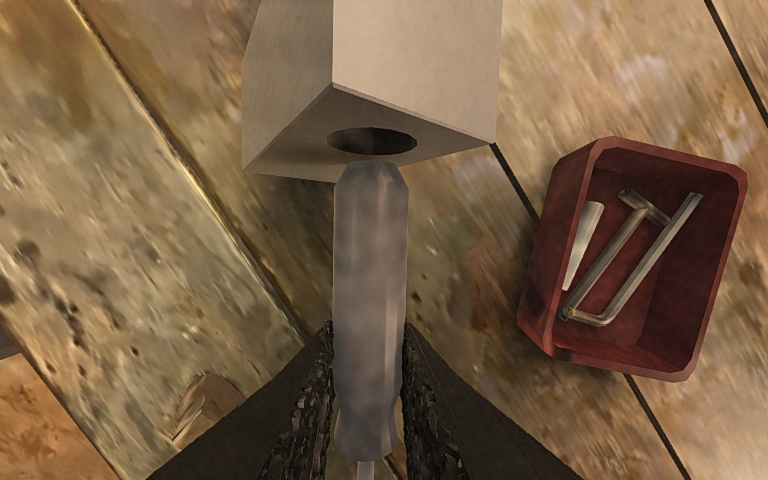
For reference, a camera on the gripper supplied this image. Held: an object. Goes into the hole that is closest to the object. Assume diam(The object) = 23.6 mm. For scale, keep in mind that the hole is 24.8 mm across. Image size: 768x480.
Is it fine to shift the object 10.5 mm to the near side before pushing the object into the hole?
Yes. It's already straight, so go ahead.
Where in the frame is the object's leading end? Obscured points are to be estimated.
(372, 163)
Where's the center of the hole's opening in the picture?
(372, 143)
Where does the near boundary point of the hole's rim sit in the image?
(372, 127)
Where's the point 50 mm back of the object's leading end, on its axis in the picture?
(369, 317)
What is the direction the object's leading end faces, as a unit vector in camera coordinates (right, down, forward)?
[0.02, -1.00, -0.06]
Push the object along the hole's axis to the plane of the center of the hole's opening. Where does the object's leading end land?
(372, 153)
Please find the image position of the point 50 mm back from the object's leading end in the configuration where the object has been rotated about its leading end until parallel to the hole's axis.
(368, 316)
